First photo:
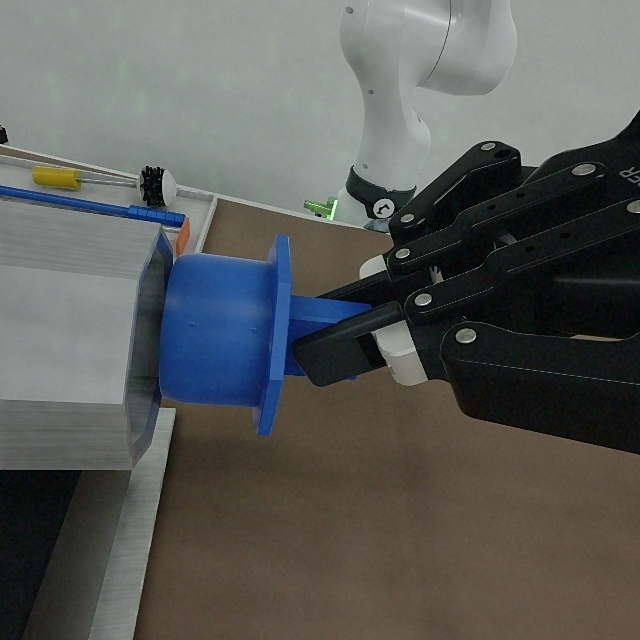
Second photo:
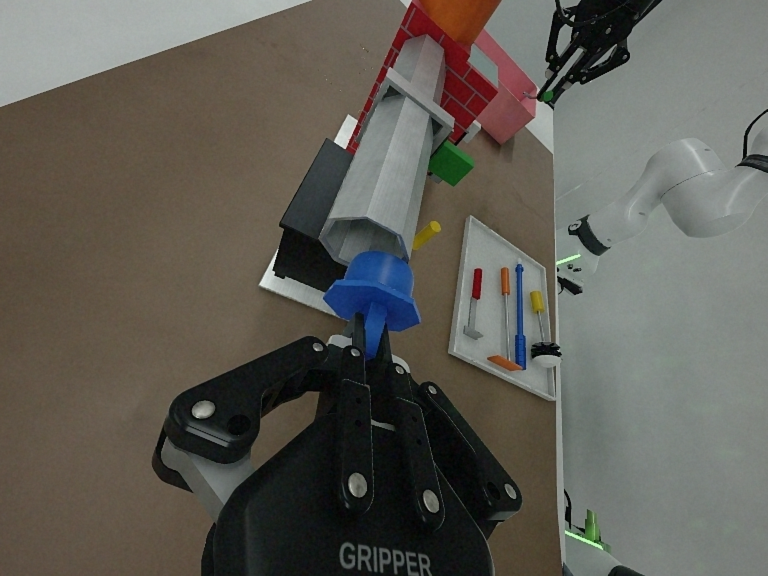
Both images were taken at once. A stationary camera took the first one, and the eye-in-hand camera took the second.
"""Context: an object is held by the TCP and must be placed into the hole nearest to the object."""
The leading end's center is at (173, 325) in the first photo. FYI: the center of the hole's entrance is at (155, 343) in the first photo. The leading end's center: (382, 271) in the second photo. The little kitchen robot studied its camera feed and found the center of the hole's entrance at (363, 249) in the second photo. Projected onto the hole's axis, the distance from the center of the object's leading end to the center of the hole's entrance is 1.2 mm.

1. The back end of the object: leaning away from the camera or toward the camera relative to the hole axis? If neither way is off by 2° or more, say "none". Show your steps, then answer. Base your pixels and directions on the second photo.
Leading end at (382, 271)
30 mm back along its center line: (372, 307)
If it were straight, that would be at (372, 307)
The difference has a component of 0.3 px toward the camera
At about 0.61 px/mm, that's 0.3 / 0.61 = 0.5 mm
Its back end leans asin(0.5 / 30) = 1° that way, so its leading end points away from the camera
Answer: none
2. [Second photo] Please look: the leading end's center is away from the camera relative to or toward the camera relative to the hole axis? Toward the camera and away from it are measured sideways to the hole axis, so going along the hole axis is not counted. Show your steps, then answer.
The second photo: leading end at (382, 271), hole at (363, 249)
The first photo: leading end at (173, 325), hole at (155, 343)
Let g be the gap along the axis, d the offset away from the second photo's camera, and s the offset to the right in the second photo
s ≈ 16.3 mm
In the second photo it looks 10.7 mm out along the axis: 0.81 g + 0.59 d - 0.03 s = 10.7
In the first photo it looks 4.7 mm out along the axis: 0.99 g + 0.13 d + 0.07 s = 4.7
Solving: g = 1.3 mm, d = 17.1 mm
Answer: away
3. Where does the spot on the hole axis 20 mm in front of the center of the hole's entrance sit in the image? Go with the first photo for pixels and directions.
(232, 349)
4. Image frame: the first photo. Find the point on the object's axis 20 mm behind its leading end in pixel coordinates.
(236, 331)
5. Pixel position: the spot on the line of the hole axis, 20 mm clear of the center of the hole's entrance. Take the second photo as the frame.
(356, 274)
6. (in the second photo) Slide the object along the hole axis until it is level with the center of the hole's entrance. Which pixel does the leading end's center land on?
(382, 269)
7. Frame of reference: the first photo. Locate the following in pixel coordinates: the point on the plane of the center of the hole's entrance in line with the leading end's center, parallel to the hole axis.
(169, 325)
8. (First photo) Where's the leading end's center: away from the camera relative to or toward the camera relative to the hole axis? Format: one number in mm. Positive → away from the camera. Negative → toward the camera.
23.3
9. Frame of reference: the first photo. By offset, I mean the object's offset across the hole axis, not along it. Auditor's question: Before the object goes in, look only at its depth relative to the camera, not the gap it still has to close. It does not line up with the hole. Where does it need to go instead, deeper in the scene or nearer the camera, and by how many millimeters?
Nearer the camera, 23.3 mm
